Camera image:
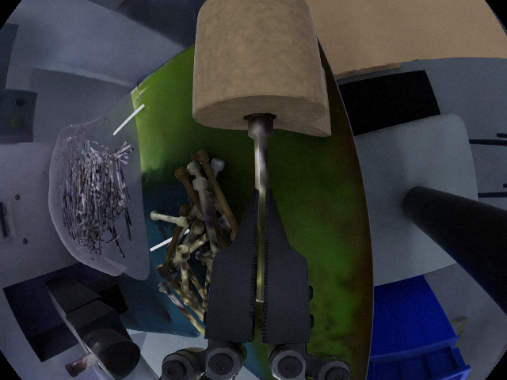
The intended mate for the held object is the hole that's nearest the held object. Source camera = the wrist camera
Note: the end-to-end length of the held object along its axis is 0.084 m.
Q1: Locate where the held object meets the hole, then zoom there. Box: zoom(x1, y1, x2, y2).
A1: zoom(210, 90, 330, 210)
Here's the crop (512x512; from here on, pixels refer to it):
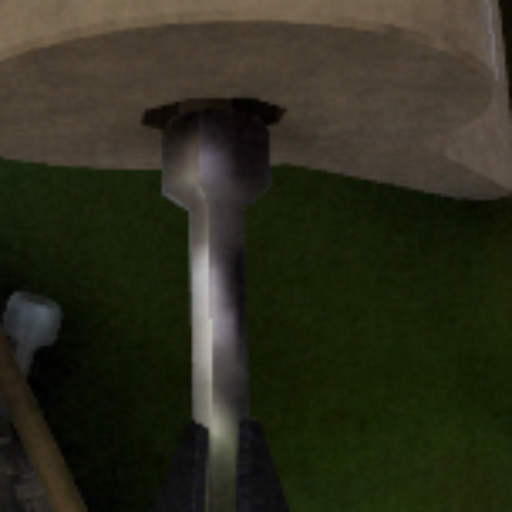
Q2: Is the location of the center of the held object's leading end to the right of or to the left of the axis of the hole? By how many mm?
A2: 0.0 mm
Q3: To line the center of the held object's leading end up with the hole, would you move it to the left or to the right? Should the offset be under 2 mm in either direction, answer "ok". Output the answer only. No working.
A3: ok
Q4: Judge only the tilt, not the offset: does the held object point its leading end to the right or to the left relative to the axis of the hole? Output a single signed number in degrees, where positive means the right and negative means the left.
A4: 1.0
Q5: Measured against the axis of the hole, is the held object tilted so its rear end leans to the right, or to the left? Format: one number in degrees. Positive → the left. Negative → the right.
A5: 1.0
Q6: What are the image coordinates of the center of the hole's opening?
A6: (213, 116)
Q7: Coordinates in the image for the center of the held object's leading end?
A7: (213, 121)
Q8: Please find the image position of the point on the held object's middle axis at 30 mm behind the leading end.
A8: (220, 424)
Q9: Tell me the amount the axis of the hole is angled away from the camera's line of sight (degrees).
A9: 75.7 degrees
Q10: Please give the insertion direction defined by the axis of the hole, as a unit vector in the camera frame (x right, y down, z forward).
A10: [-0.04, -0.99, -0.10]
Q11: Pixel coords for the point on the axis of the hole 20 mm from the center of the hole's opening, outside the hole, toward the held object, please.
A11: (222, 317)
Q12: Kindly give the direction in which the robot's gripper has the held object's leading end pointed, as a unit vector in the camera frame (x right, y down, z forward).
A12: [-0.02, -1.00, -0.09]
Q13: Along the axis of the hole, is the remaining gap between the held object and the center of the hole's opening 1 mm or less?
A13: yes
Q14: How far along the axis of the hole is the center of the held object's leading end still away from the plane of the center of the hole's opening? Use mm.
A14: 0.4 mm
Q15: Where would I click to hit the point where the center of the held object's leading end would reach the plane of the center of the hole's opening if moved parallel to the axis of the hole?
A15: (213, 117)
